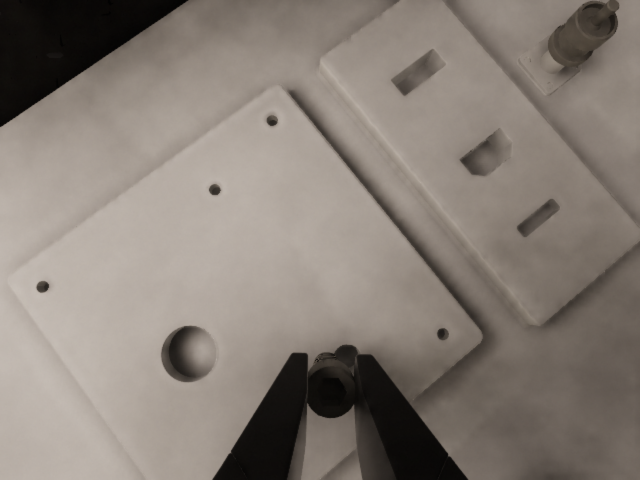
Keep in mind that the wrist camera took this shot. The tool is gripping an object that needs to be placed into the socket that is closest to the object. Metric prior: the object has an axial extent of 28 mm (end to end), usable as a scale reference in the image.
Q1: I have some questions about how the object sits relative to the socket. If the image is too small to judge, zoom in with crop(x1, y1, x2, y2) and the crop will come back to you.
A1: crop(270, 310, 380, 420)
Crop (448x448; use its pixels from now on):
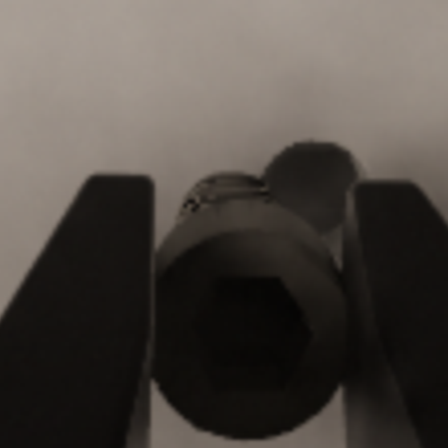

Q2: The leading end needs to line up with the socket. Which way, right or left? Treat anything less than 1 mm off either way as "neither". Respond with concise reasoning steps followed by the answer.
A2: Leading end at (229, 223), socket at (315, 199)
Gap along the axis ≈ 2.9 mm
Pushed straight in, it lands at (227, 217)
Its miss has a component of 88.3 px left
Scale that way ≈ 12.83 px/mm
Offset = 88.3 / 12.83 = 6.9 mm
Final answer: Right

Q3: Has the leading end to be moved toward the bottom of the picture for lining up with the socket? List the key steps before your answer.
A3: Leading end at (229, 223), socket at (315, 199)
Gap along the axis ≈ 2.9 mm
Pushed straight in, it lands at (227, 217)
Its miss has a component of 17.3 px toward the bottom of the picture
Scale that way ≈ 13.21 px/mm
Offset = 17.3 / 13.21 = 1.3 mm
Final answer: No

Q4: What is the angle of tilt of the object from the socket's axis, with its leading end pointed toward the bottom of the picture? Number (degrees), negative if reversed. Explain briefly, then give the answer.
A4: Leading end at (229, 223)
20 mm back along its center line: (242, 296)
If it were straight, that would be at (244, 274)
The difference has a component of 22.4 px toward the bottom of the picture
At about 15.97 px/mm, that's 22.4 / 15.97 = 1.4 mm
Its back end leans asin(1.4 / 20) = 4° that way, so its leading end points toward the top of the picture
Final answer: -4

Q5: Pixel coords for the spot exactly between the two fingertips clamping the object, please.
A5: (226, 239)

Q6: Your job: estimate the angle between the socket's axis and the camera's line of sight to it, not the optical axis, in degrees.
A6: 10 deg

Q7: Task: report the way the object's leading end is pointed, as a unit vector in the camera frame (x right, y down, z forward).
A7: [-0.03, 0.05, 1.00]

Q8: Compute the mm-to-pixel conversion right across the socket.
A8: 12.8

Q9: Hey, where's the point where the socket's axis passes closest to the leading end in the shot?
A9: (319, 205)
